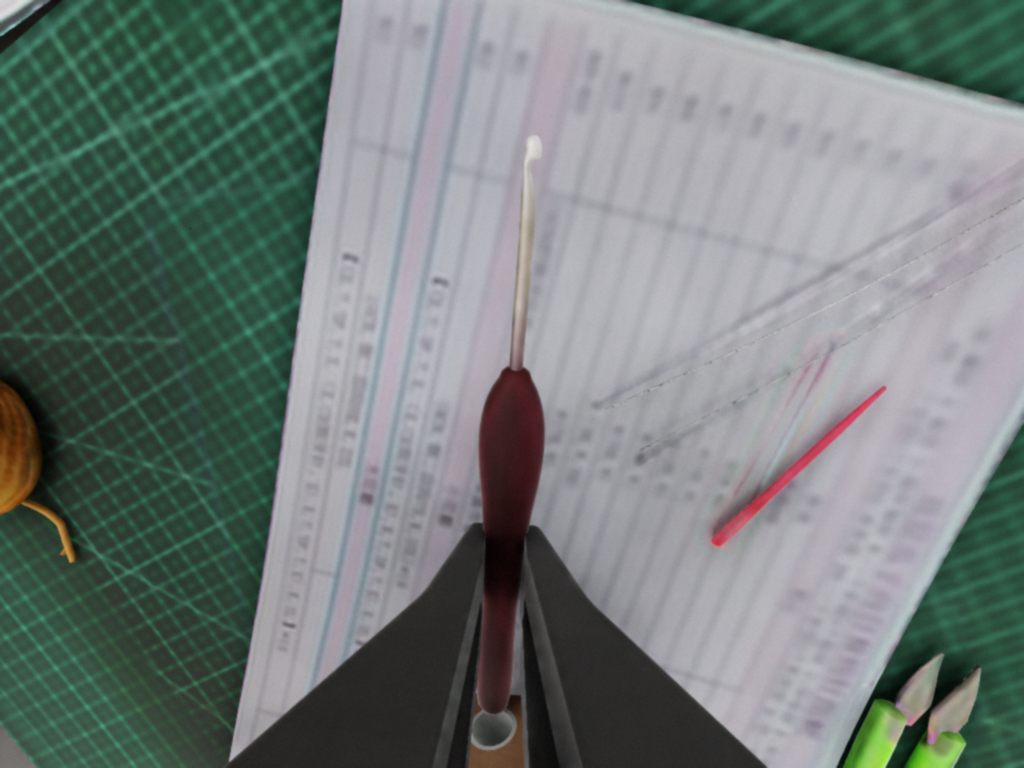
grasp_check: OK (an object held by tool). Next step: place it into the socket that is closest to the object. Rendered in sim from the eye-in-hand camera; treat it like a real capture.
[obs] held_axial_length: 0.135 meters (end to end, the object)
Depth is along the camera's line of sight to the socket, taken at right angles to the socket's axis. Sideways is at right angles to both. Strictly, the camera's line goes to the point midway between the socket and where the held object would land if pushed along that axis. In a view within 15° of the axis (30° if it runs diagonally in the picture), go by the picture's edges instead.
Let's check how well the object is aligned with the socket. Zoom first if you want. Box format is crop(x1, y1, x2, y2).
crop(390, 608, 550, 768)
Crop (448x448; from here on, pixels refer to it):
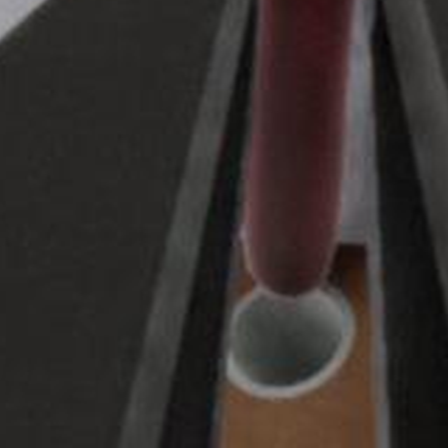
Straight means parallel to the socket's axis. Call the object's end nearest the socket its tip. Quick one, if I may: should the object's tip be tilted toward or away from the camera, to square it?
Toward
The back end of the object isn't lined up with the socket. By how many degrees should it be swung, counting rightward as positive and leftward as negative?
-16°
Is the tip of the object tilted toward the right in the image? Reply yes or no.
no
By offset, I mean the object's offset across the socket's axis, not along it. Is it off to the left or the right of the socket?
right
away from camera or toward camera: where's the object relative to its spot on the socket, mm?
away from camera, 4.0 mm
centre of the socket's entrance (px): (286, 334)
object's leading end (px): (287, 276)
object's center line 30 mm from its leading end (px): (301, 72)
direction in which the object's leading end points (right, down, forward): [-0.06, 0.86, 0.50]
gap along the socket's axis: 0.9 mm
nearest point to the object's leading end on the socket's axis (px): (283, 329)
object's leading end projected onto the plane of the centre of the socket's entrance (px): (289, 281)
